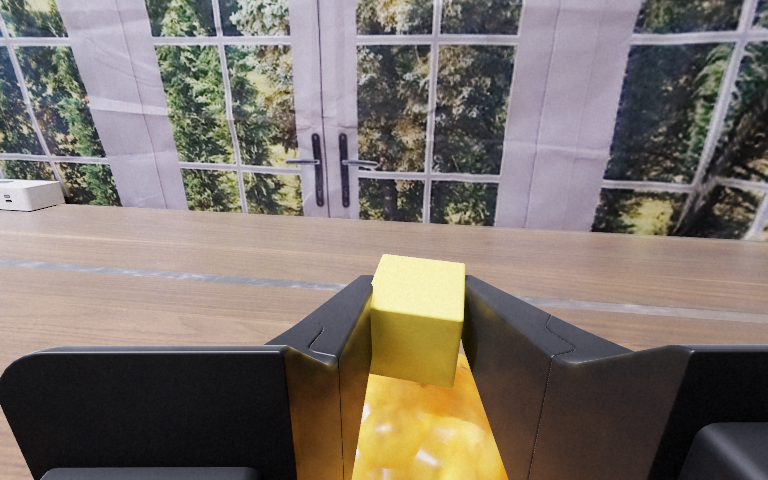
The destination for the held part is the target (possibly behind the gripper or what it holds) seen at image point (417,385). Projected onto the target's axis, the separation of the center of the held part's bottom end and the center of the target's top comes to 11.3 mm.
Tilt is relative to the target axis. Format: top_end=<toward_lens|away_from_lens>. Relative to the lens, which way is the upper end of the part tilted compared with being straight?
top_end=toward_lens
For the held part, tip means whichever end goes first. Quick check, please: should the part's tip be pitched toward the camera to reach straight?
Yes
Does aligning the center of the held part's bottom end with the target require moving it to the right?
Yes
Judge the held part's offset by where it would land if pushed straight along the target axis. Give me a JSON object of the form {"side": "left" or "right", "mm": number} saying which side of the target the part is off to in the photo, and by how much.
{"side": "left", "mm": 1.7}
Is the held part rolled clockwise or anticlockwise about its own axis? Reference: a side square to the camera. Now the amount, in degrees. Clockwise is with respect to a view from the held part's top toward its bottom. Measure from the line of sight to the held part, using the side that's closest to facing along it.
5° clockwise
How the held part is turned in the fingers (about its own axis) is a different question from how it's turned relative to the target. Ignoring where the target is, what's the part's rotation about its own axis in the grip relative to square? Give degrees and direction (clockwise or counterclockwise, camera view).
12° clockwise
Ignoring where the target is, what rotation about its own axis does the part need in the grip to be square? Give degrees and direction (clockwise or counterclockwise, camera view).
12° counterclockwise
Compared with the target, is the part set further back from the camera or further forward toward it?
Further back
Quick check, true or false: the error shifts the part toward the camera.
False
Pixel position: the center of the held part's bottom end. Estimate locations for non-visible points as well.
[413, 348]
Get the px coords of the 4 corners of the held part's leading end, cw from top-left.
[382, 315], [456, 326], [453, 389], [363, 373]
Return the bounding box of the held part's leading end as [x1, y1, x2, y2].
[363, 315, 456, 389]
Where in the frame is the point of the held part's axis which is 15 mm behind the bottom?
[416, 309]
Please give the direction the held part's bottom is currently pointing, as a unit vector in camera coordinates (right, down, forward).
[-0.01, 0.86, 0.50]
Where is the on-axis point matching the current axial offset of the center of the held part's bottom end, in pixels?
[419, 354]
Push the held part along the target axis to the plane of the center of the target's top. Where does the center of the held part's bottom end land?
[412, 378]
